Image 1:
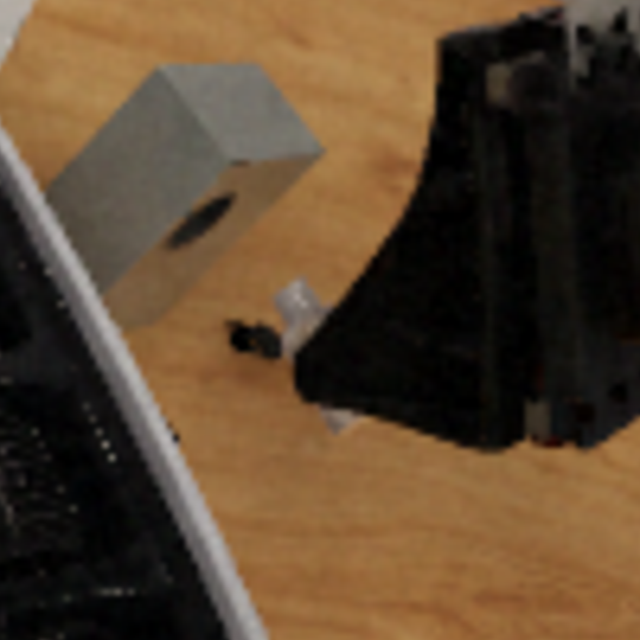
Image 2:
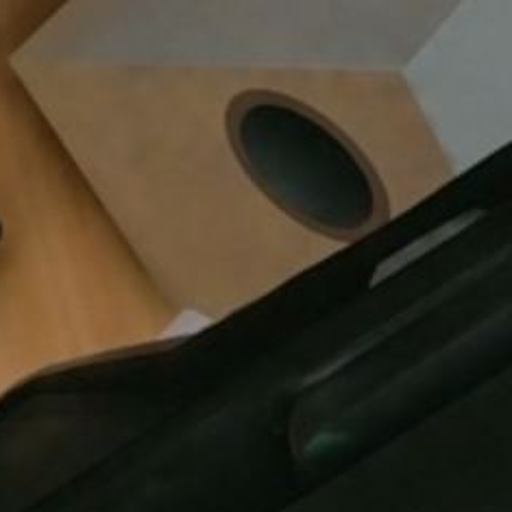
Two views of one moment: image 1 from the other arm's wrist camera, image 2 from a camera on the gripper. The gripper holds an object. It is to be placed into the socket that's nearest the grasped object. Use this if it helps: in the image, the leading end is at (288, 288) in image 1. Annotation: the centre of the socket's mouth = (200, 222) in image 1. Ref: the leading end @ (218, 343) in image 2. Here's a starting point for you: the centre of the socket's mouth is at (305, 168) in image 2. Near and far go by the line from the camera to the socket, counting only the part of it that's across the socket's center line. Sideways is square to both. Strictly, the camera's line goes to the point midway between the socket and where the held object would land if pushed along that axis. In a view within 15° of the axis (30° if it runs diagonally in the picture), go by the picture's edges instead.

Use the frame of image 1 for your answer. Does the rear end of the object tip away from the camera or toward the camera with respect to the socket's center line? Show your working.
If it were straight, the object would be seen about 78° from end-on
It's seen about 83° from end-on
Its rear end leans 83 - 78 = 5° away from the camera, so its leading end points toward the camera
Answer: Away
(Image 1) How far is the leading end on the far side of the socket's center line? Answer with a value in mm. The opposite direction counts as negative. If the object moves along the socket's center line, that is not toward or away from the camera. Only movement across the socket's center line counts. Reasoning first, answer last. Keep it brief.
Image 1: leading end at (288, 288), socket at (200, 222)
Image 2: leading end at (218, 343), socket at (305, 168)
Let g be the gap along the axis, d the offset away from image 1's camera, and s the offset to the right in image 1
s ≈ 9.7 mm
In image 1 it looks 29.5 mm out along the axis: 0.97 g + 0.25 d = 29.5
In image 2 it looks 6.0 mm across the axis (right is positive): 0.5 d + 0.87 s = 6.0
Solving: g = 31.7 mm, d = -4.9 mm
Answer: -4.9
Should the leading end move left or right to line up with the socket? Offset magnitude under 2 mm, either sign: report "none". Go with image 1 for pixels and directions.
Left
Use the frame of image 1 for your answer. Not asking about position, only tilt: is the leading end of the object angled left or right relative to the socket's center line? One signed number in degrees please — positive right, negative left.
5
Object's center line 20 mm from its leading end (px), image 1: (324, 350)
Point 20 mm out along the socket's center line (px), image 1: (240, 278)
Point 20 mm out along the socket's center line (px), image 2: (217, 268)
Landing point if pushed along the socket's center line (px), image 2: (363, 172)
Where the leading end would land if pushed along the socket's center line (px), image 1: (223, 198)
